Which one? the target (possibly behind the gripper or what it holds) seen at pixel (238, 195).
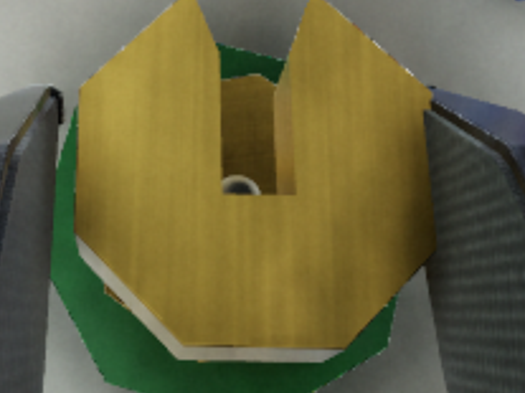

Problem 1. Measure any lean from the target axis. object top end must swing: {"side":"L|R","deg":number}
{"side":"L","deg":2.1}

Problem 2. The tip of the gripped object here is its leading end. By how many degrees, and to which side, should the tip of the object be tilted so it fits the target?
2.1° to the right

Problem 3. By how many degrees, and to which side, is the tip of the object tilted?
2.1° to the left

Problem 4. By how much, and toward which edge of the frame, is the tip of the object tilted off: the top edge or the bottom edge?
7.2° toward the bottom edge
